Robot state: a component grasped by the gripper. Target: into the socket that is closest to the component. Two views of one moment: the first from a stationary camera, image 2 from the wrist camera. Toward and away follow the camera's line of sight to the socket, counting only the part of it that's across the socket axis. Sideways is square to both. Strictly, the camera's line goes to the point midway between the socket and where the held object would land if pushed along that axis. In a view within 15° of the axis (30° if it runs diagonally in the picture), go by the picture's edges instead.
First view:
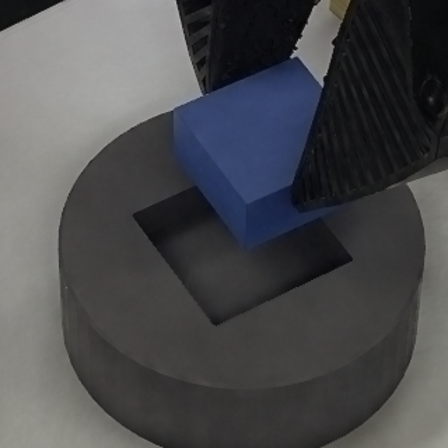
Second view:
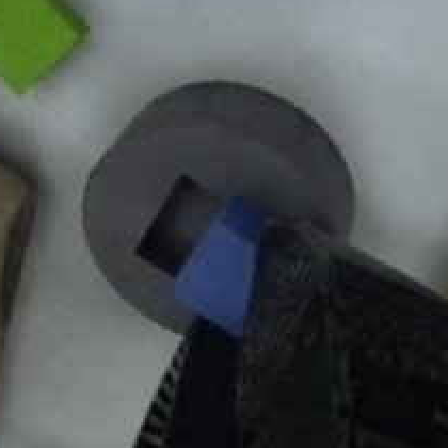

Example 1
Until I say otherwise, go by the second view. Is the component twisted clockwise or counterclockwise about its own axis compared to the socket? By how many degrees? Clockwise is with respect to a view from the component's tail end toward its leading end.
0.8° clockwise
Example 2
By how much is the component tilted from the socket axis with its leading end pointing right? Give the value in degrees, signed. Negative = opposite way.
-0.5
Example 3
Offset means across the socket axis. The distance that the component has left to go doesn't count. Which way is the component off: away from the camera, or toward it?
toward
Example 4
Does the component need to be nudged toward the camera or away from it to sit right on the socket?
Away from it
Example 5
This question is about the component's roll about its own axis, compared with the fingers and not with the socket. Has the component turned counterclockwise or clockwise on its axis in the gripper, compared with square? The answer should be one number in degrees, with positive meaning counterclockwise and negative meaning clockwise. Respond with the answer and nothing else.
-0.7
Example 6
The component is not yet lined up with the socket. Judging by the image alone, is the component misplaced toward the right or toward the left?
Toward the right
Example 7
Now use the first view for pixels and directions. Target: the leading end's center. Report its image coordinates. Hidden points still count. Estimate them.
[270, 175]
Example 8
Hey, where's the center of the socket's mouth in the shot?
[242, 237]
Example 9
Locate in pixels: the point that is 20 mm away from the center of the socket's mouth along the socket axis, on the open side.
[244, 160]
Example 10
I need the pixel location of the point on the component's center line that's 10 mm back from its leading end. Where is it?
[272, 136]
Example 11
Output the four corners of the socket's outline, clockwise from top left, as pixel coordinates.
[131, 214], [268, 152], [354, 260], [214, 326]
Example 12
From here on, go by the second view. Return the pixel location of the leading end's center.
[254, 258]
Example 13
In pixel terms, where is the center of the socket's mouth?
[207, 246]
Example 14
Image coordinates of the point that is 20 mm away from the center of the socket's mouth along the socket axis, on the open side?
[179, 301]
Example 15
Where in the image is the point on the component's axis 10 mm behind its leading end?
[243, 285]
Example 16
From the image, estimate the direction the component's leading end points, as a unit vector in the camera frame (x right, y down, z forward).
[0.20, -0.57, 0.80]
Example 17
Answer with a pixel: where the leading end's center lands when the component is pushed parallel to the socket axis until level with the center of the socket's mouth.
[258, 249]
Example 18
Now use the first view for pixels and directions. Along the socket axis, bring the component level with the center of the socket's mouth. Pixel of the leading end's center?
[270, 187]
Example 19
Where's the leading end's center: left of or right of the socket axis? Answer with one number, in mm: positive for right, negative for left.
4
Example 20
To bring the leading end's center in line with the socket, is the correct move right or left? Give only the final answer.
Left
